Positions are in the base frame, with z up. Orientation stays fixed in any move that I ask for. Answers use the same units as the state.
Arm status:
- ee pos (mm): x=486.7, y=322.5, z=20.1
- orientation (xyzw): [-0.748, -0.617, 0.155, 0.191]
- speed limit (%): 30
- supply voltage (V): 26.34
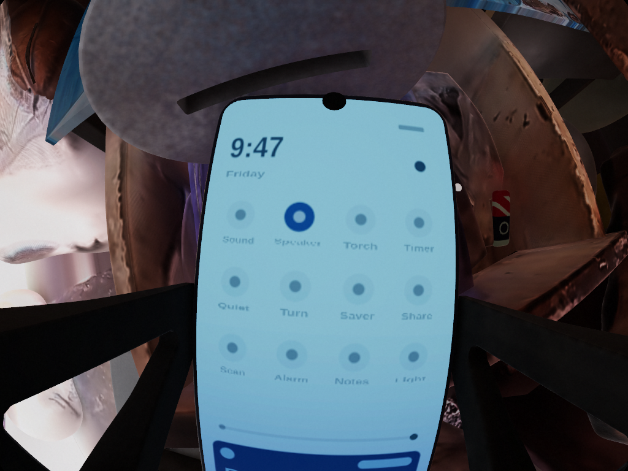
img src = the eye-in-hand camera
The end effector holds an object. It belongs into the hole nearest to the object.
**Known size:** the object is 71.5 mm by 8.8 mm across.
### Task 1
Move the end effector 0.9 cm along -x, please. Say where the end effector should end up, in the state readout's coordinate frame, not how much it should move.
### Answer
x=477.7, y=322.5, z=20.1
